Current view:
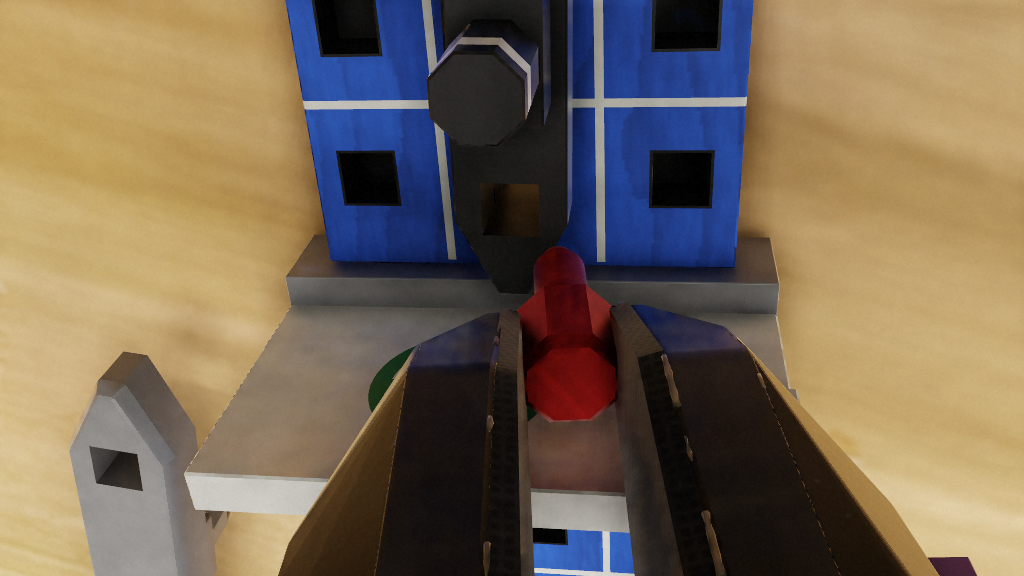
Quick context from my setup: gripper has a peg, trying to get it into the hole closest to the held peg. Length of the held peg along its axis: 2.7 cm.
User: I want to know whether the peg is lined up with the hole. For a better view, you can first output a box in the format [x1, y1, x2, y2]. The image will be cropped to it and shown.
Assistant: [380, 140, 670, 430]
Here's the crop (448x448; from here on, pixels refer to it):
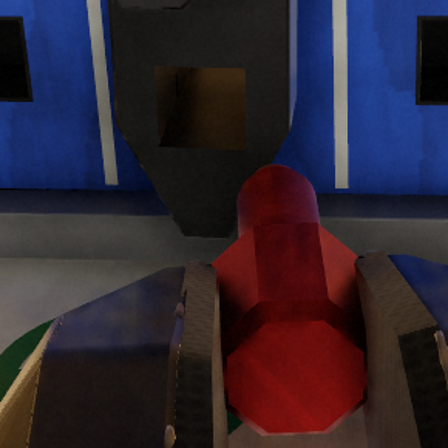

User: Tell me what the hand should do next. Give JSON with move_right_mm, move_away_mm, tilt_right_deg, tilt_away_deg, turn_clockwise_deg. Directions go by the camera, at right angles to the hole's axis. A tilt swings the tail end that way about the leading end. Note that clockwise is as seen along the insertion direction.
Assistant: {"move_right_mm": -7.5, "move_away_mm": -2.3, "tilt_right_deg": -8, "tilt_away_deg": 3, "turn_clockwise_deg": 0}
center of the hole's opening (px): (201, 108)
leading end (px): (274, 185)
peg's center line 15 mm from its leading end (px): (285, 282)
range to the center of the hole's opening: 12.5 cm
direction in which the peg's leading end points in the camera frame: [-0.01, -0.50, 0.87]
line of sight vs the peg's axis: 28°
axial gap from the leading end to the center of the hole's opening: 5.6 mm
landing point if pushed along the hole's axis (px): (281, 153)
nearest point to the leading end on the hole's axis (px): (191, 138)
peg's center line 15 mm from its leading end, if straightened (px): (254, 283)
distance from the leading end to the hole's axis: 7.9 mm
